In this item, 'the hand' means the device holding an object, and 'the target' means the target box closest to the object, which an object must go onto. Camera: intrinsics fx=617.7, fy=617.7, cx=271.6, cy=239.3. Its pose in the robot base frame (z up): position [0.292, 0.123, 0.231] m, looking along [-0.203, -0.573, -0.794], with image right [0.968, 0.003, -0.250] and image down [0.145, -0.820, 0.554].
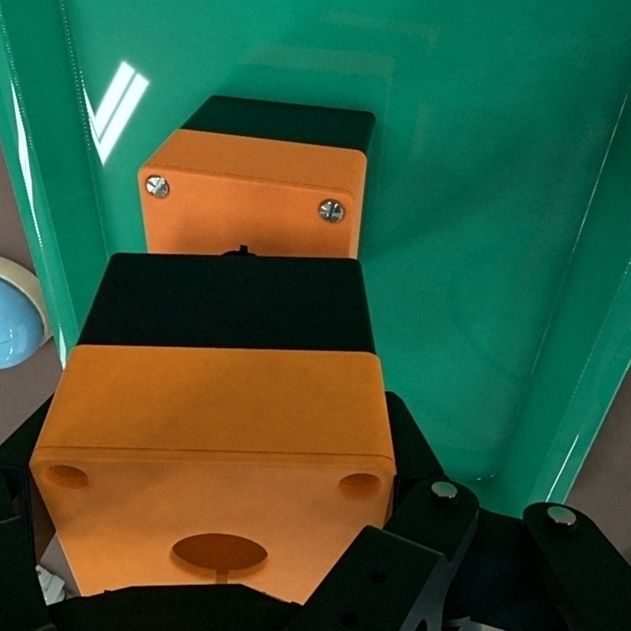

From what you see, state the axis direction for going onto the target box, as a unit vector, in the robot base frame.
[0.00, 0.00, -1.00]

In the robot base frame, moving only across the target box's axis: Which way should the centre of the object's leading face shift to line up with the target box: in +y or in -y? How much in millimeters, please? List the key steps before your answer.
Move right ≈ -7.7 mm, along [0.94, -0.33, 0.00]
Move away from the camera ≈ -3.1 mm, along [-0.33, -0.94, 0.00]
y: -7.7 × -0.33 + -3.1 × -0.94 = 5.5 mm
Answer: 5.5 mm +y

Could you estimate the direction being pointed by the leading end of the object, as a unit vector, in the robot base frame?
[-0.23, 0.05, -0.97]

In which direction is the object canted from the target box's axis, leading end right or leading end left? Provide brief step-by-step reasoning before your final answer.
Leading end at [238, 347]
50 mm back along its center line: [224, 498]
If it were straight, that would be at [179, 486]
The difference has a component of 46.4 px right
At about 4.01 px/mm, that's 46.4 / 4.01 = 11.6 mm
Its rear end leans asin(11.6 / 50) = 13° that way, so its leading end points left
Answer: left

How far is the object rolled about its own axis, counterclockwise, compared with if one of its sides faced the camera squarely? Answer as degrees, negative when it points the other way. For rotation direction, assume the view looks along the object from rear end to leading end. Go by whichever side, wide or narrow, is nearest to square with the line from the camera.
+5

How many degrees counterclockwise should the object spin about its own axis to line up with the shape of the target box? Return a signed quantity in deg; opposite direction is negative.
+1

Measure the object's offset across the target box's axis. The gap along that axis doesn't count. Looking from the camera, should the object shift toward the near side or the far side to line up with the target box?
Near side

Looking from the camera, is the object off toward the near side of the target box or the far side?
Far side
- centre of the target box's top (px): [243, 277]
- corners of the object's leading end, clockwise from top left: [108, 250], [362, 256], [340, 424], [140, 418]
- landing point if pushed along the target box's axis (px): [261, 293]
